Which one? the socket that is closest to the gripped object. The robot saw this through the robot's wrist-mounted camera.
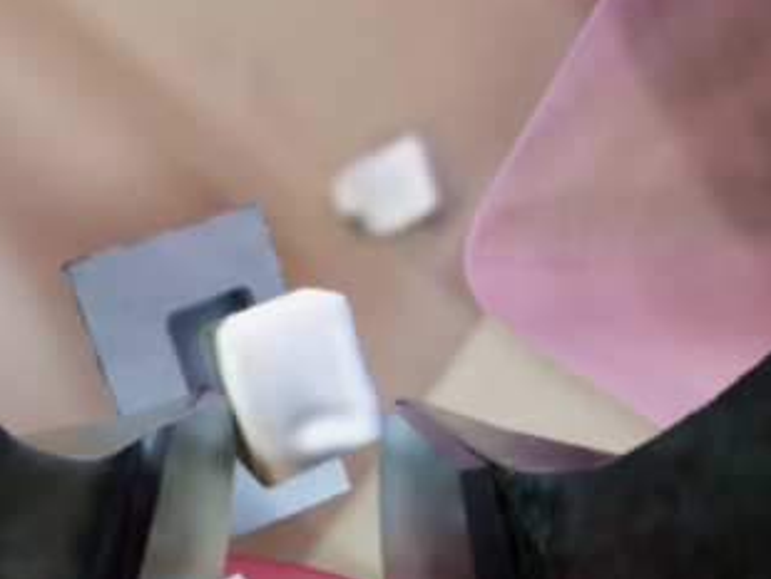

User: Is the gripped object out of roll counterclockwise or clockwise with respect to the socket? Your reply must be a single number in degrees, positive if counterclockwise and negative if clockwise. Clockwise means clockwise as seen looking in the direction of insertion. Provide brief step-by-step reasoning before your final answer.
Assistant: Across its leading end, its midline runs from (216, 398) to (335, 354)
Matched to the socket, that would run from (217, 398) to (335, 354)
So it's rolled about 1° clockwise
So: -1

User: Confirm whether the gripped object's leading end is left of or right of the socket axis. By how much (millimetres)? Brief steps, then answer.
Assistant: Leading end at (277, 376), socket at (223, 349)
Gap along the axis ≈ 58.6 mm
Pushed straight in, it lands at (207, 341)
Its miss has a component of 15.3 px left
Scale that way ≈ 4.55 px/mm
Offset = 15.3 / 4.55 = 3.4 mm
So: 3.4 mm left

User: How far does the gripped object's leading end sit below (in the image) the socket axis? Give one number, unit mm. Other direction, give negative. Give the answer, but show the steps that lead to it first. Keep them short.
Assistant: Leading end at (277, 376), socket at (223, 349)
Gap along the axis ≈ 58.6 mm
Pushed straight in, it lands at (207, 341)
Its miss has a component of 8.0 px up in the image
Scale that way ≈ 4.59 px/mm
Offset = 8.0 / 4.59 = 1.7 mm
So: -1.7

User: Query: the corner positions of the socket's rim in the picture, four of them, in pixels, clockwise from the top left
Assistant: (161, 314), (249, 283), (282, 382), (196, 415)

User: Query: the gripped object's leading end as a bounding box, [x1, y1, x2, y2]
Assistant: [193, 284, 356, 467]

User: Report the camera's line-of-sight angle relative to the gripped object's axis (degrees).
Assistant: 16

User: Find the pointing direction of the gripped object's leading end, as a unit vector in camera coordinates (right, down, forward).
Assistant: [-0.25, -0.08, 0.97]

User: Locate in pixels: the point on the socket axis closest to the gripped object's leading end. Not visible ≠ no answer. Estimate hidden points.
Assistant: (298, 386)

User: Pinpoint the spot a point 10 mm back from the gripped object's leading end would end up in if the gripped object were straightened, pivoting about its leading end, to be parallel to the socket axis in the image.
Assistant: (295, 385)

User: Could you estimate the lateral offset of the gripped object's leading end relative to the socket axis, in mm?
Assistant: 3.8
